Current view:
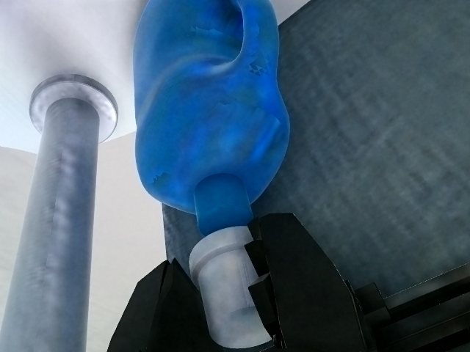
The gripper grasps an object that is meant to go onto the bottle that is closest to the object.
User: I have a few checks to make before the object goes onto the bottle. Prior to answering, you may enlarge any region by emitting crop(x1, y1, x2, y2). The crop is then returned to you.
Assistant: crop(130, 152, 330, 352)
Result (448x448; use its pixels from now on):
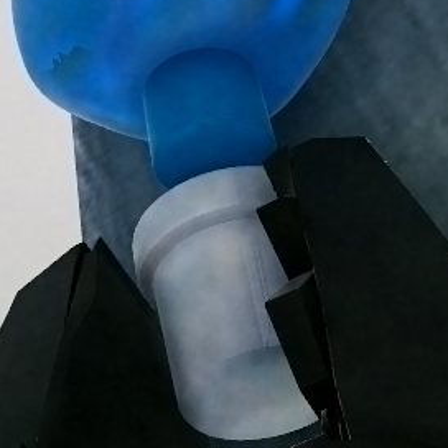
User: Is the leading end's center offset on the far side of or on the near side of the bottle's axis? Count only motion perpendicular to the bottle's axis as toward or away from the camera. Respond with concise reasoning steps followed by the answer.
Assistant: Leading end at (231, 230), bottle at (215, 161)
Gap along the axis ≈ 3.3 mm
Pushed straight on, it lands at (227, 209)
Its miss has a component of 50.1 px to the far side
Scale that way ≈ 4.87 px/mm
Offset = 50.1 / 4.87 = 10.3 mm
So: far side
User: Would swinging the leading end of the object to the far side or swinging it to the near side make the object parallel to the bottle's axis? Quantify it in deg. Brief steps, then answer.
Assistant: If it were straight, the object would be seen about 55° from end-on
It's seen about 53° from end-on
Its back end leans 55 - 53 = 2° to the near side, so its leading end points to the far side
So: near side, 2°
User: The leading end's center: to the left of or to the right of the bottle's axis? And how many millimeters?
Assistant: right, 0.2 mm
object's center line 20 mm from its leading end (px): (262, 370)
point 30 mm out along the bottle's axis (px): (261, 385)
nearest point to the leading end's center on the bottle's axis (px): (219, 182)
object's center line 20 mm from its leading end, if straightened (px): (261, 372)
